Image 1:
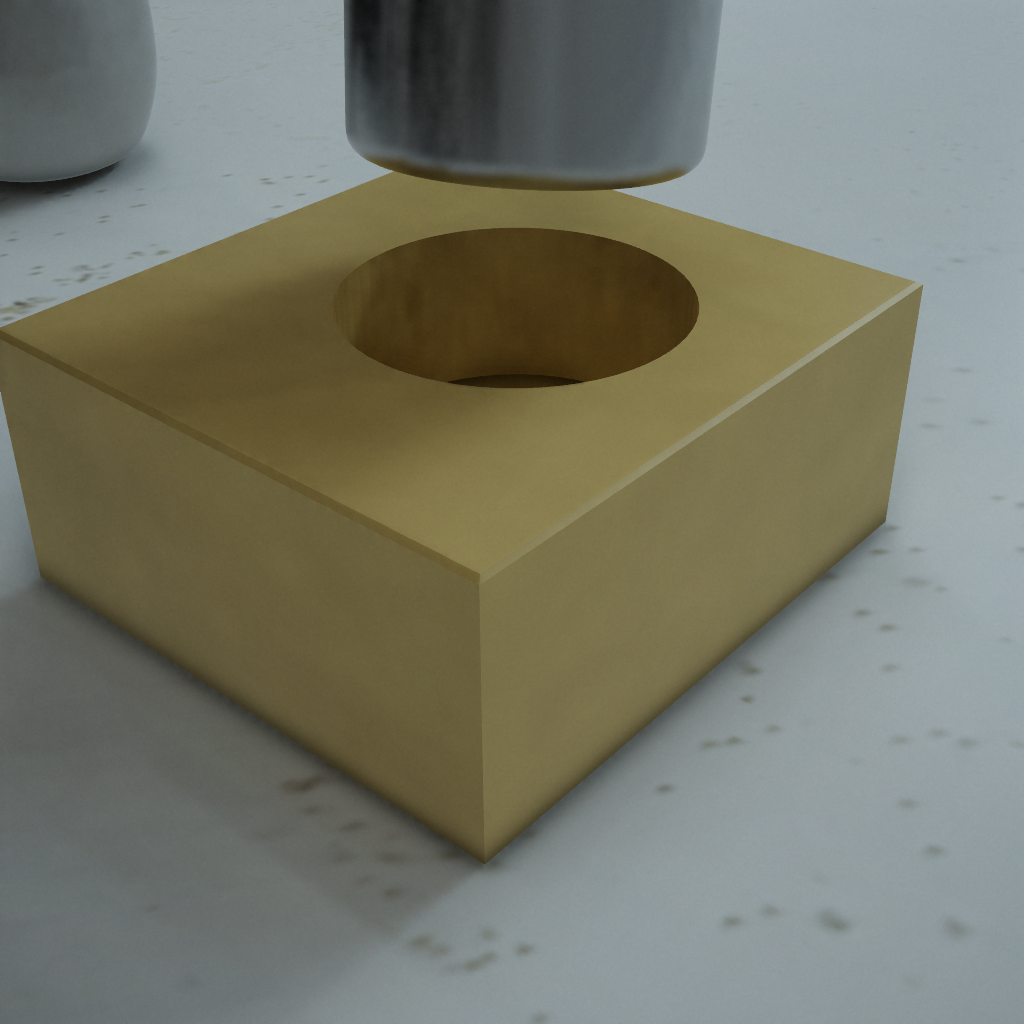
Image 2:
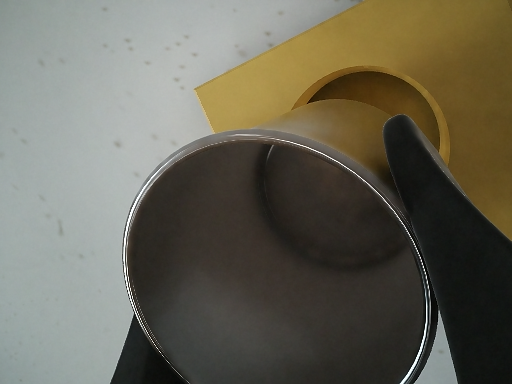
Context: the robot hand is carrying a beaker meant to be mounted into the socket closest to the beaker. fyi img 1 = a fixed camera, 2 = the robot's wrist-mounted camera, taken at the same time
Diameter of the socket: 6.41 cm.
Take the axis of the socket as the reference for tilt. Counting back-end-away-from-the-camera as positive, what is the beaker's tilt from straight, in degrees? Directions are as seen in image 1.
9.9 degrees
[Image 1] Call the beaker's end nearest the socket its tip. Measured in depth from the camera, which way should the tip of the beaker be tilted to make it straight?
Away from the camera
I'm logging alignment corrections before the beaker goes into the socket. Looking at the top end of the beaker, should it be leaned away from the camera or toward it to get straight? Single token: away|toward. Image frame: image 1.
toward
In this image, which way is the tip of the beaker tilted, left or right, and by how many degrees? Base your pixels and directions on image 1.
Left, 2.9 degrees
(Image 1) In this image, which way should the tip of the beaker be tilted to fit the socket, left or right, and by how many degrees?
Right, 2.9 degrees
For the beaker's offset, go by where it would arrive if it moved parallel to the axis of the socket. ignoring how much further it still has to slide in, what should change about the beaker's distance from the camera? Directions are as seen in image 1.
make it closer
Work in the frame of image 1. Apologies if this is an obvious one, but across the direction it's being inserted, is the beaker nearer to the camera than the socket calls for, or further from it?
further
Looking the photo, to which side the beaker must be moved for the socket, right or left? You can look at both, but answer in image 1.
Left
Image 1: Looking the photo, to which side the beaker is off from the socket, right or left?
Right
